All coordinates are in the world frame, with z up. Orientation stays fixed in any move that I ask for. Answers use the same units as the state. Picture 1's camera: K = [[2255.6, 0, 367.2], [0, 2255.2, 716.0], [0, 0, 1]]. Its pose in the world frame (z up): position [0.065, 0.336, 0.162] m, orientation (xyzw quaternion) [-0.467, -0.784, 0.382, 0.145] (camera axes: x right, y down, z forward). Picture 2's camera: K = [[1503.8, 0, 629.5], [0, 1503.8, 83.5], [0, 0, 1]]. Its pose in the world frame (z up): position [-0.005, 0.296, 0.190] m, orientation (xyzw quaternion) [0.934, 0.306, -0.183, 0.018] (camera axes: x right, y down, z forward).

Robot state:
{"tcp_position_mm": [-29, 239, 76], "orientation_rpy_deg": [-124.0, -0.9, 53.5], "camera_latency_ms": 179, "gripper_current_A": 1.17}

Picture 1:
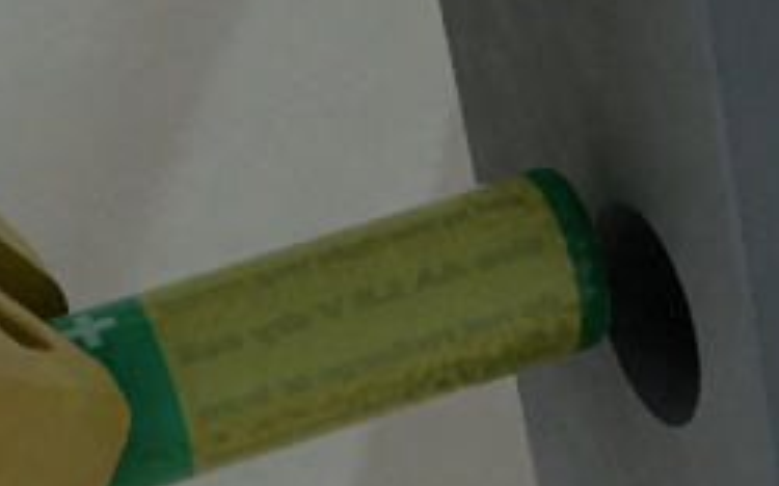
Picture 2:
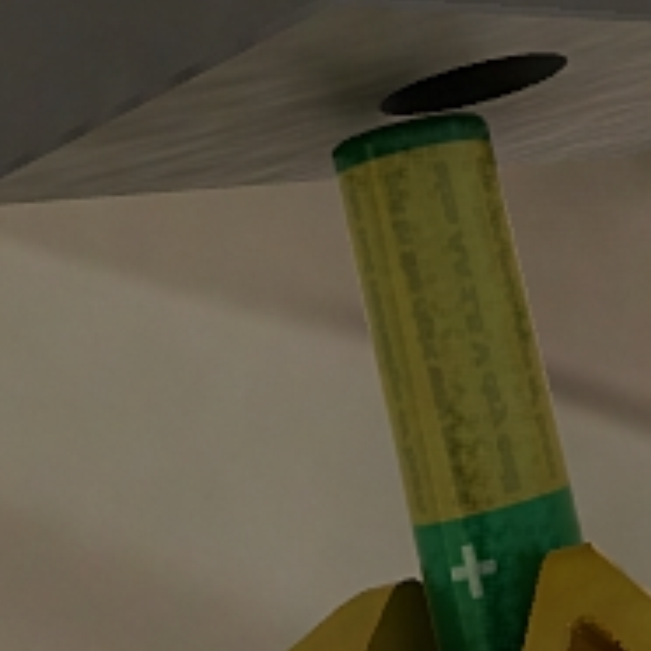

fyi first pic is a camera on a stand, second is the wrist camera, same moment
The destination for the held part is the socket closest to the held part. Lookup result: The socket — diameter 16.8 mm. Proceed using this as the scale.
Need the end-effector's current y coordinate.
239
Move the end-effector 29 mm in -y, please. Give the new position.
[-29, 210, 76]
